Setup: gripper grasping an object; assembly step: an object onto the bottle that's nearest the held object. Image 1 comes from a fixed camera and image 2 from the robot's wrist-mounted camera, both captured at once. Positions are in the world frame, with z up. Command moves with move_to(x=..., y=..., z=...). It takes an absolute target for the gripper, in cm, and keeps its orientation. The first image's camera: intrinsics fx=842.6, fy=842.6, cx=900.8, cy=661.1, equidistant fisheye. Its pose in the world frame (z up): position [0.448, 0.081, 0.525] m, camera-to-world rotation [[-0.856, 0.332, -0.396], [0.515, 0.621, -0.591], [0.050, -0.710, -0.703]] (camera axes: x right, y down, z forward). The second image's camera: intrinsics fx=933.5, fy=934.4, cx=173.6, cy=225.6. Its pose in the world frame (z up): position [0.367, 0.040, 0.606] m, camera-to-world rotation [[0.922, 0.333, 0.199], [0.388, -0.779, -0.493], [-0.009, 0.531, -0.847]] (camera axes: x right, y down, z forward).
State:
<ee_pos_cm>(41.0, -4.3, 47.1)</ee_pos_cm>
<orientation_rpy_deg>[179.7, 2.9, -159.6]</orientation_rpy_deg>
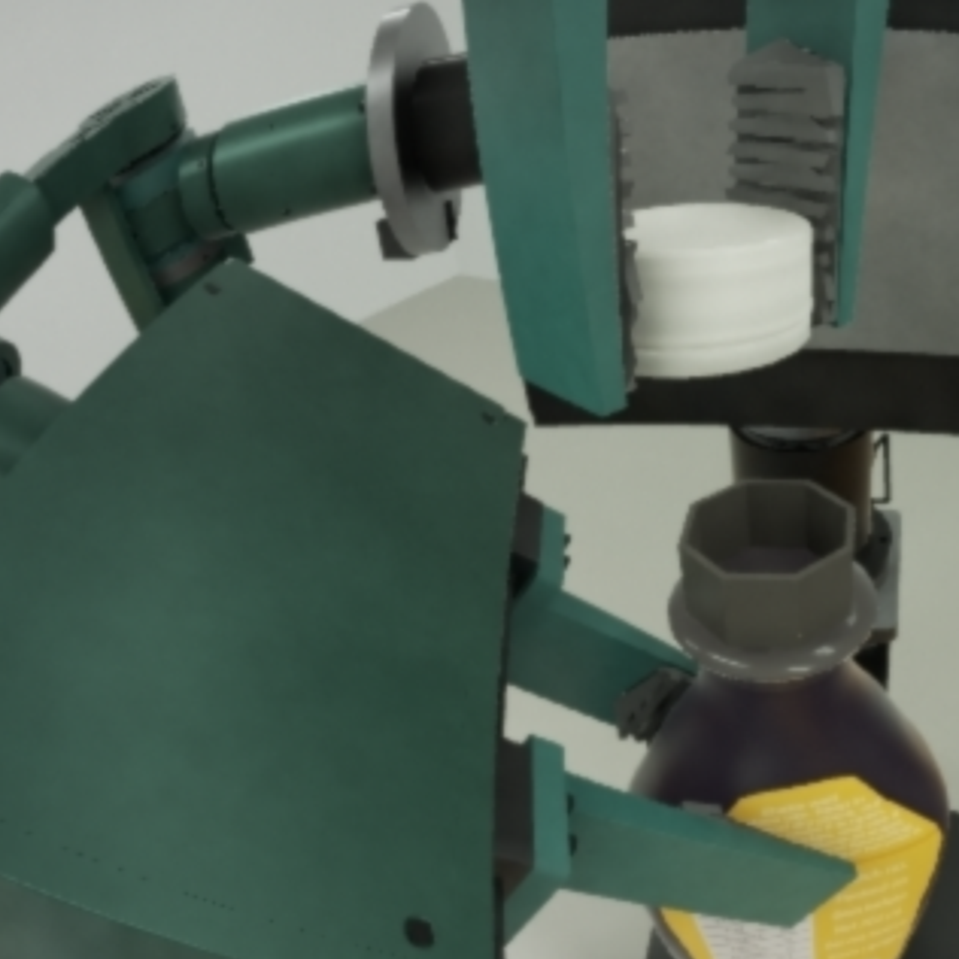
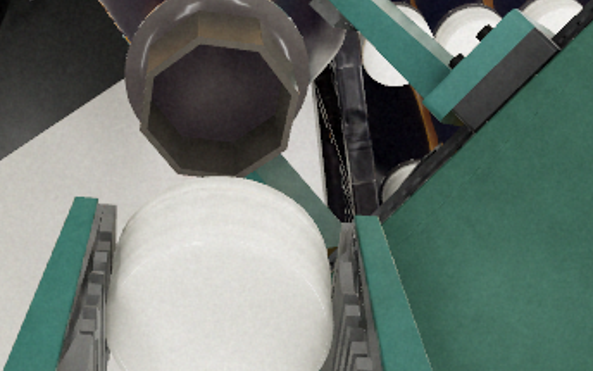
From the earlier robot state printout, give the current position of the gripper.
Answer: (41.0, -4.3, 47.1)

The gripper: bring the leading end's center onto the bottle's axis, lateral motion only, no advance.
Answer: move_to(x=40.4, y=-2.9, z=47.1)

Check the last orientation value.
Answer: [179.7, 2.9, -159.6]

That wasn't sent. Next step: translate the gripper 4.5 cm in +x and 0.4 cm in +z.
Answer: move_to(x=45.5, y=-4.3, z=47.5)
